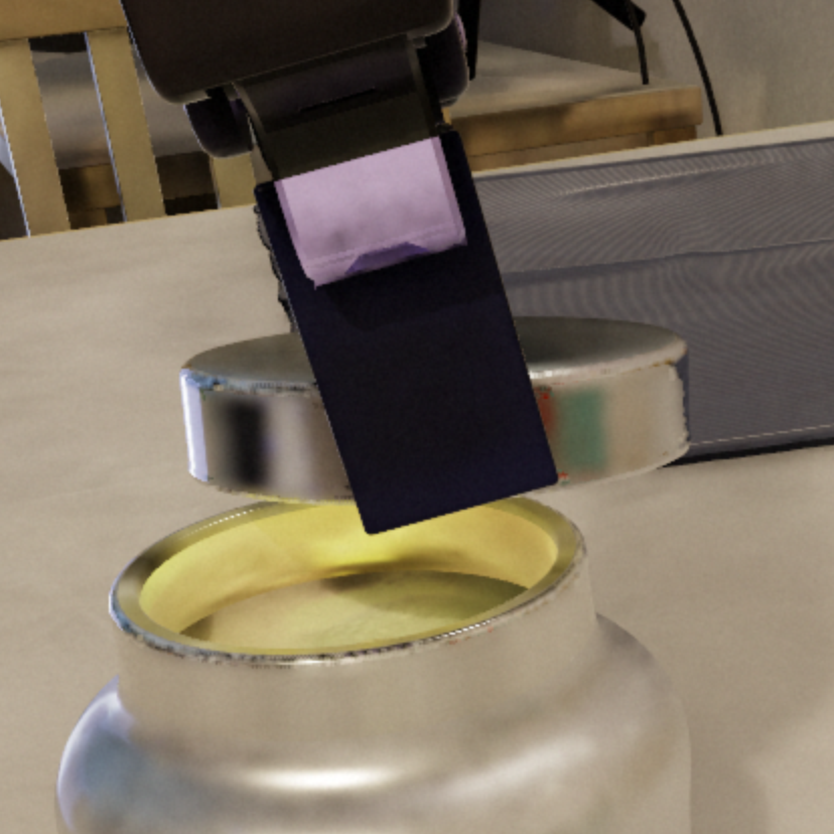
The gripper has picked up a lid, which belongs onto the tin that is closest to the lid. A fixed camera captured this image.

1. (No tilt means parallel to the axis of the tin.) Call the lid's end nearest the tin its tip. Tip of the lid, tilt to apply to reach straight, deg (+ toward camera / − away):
-7°

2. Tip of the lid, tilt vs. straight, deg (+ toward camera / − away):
7°

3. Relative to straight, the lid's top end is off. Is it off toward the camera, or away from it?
away

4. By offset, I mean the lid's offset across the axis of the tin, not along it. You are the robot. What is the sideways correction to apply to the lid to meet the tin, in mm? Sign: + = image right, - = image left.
-13.2 mm

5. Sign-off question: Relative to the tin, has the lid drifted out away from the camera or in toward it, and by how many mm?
Out away from the camera, 11.6 mm

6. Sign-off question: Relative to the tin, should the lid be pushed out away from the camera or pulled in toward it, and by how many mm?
In toward the camera, 11.6 mm

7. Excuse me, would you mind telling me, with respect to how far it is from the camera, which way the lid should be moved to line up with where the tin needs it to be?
Nearer the camera

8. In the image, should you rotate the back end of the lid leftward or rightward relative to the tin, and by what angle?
Leftward, 2°

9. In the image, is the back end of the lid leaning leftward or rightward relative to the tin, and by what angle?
Rightward, 2°

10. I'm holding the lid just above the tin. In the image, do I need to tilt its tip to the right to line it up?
Yes
